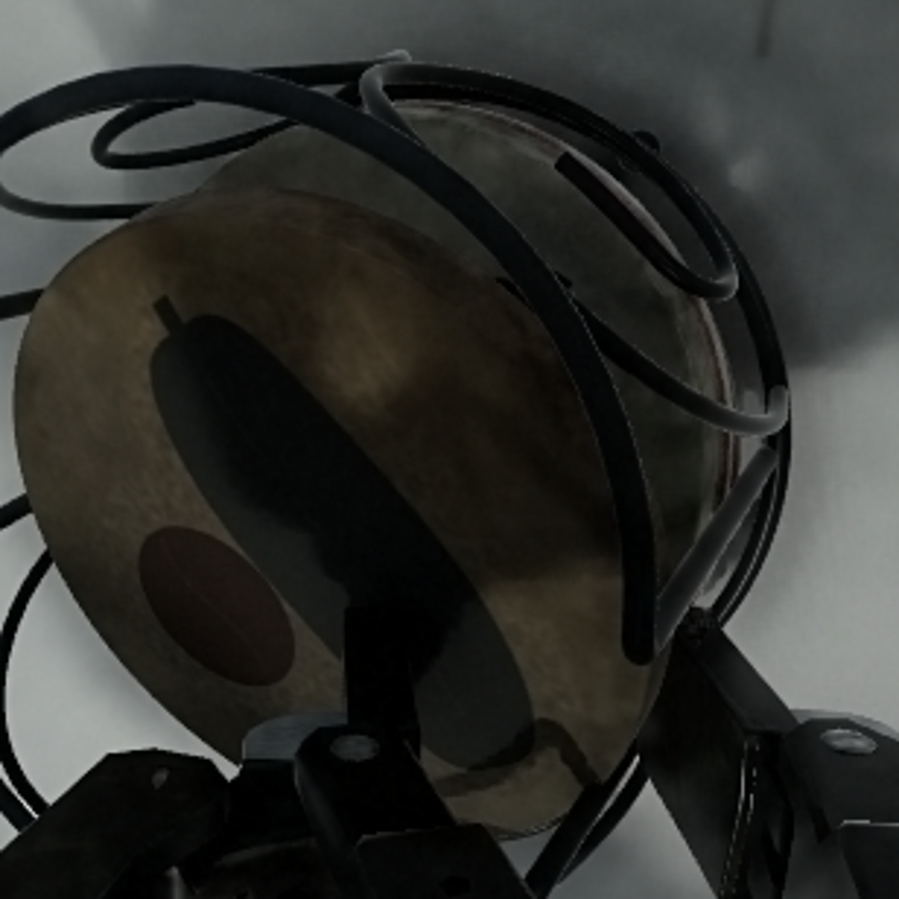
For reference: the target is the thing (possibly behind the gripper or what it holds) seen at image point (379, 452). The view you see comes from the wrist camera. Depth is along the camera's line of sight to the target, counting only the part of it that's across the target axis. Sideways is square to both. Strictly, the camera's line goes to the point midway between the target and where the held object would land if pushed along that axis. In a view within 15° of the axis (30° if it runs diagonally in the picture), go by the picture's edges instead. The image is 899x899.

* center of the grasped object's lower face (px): (327, 533)
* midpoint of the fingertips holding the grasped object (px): (515, 673)
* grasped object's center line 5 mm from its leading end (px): (309, 553)
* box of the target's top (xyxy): [121, 116, 703, 732]
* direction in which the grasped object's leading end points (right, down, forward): [0.54, -0.58, 0.61]
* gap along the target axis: 25.6 mm
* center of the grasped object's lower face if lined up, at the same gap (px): (300, 508)
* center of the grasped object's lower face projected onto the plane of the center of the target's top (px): (404, 475)
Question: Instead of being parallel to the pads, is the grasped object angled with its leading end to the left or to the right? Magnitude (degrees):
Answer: 33° right
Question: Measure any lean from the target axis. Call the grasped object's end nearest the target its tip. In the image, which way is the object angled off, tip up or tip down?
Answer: Tip up
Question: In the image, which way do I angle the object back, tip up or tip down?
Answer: Tip down
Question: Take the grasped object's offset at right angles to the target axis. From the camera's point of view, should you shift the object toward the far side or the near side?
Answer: The far side
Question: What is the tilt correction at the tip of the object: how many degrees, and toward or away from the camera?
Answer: 12° away from the camera
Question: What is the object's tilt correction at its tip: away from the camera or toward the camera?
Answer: The tip needs 12° away from the camera.
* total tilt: 13°
